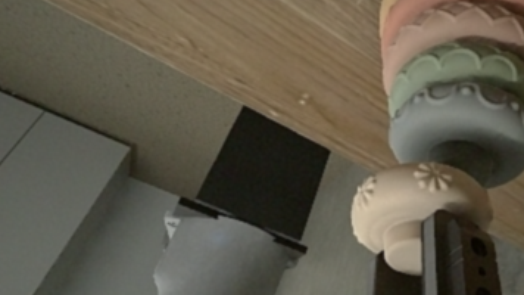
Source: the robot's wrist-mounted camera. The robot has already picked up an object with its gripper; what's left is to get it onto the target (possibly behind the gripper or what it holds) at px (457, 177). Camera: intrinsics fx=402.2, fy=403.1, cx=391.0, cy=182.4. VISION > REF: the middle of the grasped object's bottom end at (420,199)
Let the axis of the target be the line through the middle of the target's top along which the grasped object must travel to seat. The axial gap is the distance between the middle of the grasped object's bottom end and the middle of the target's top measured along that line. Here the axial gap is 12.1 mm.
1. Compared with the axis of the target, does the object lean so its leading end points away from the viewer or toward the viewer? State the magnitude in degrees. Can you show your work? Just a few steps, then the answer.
Leading end at (420,199)
20 mm back along its center line: (420,243)
If it were straight, that would be at (412,245)
The difference has a component of 2.5 px toward the viewer
At about 1.11 px/mm, that's 2.5 / 1.11 = 2.3 mm
Its back end leans asin(2.3 / 20) = 7° that way, so its leading end points away from the viewer
Final answer: Away, 7°
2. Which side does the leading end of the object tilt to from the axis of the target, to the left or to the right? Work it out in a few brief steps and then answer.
Leading end at (420,199)
20 mm back along its center line: (420,243)
If it were straight, that would be at (412,245)
The difference has a component of 8.2 px to the right
At about 2.77 px/mm, that's 8.2 / 2.77 = 3.0 mm
Its back end leans asin(3.0 / 20) = 9° that way, so its leading end points to the left
Final answer: Left
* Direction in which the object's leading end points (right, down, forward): [0.04, -0.78, 0.62]
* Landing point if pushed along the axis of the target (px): (424,173)
